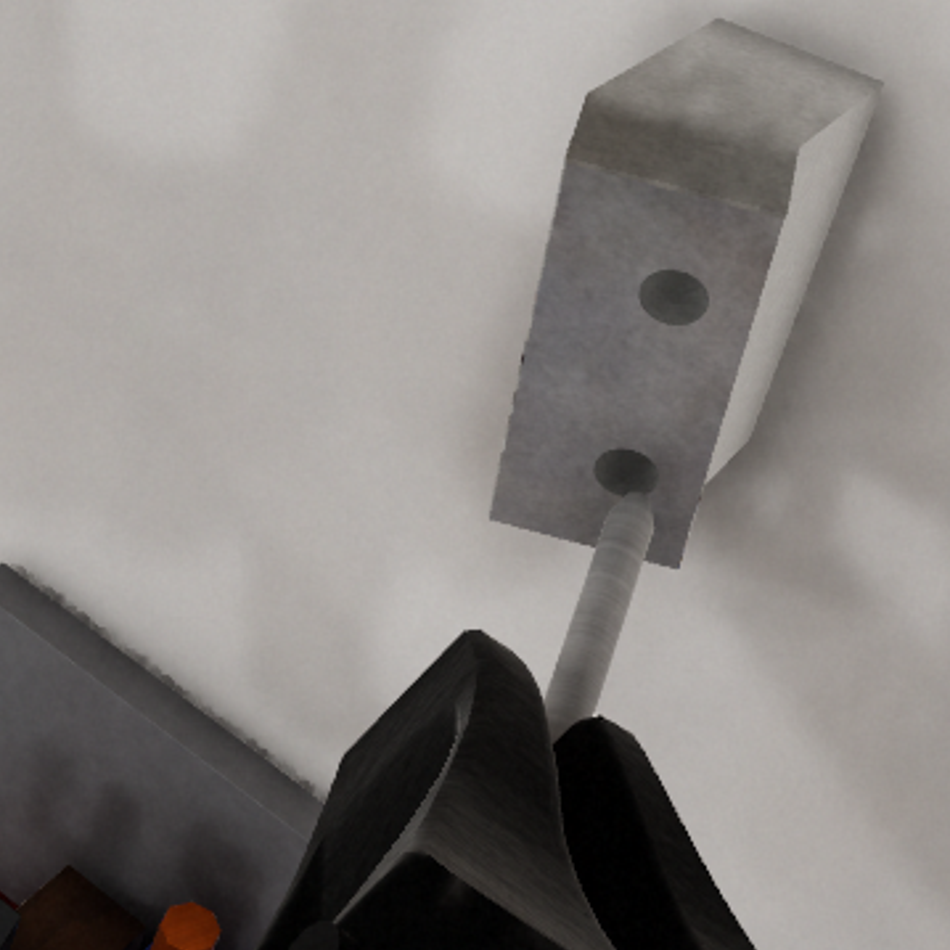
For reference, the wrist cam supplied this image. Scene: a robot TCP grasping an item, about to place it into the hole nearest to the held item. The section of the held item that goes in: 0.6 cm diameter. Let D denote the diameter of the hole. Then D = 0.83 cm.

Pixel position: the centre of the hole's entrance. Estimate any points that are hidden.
(626, 473)
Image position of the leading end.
(638, 497)
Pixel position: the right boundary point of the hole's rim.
(658, 481)
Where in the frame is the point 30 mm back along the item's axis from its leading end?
(572, 696)
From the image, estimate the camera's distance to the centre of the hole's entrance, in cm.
25.9 cm
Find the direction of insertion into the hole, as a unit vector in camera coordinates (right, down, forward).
[0.18, -0.58, 0.79]
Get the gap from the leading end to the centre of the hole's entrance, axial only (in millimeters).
3.6 mm
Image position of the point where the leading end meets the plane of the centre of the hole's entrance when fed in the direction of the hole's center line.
(643, 478)
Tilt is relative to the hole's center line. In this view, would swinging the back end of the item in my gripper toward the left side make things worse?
Yes
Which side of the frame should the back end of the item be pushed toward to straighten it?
Right
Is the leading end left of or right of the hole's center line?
Right
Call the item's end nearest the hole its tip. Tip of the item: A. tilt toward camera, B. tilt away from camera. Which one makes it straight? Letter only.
B
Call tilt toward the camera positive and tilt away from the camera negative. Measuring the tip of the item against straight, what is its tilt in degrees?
+8°
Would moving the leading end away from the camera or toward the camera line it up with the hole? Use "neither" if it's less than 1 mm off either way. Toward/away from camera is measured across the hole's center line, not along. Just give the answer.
neither
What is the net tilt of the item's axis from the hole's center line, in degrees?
9°
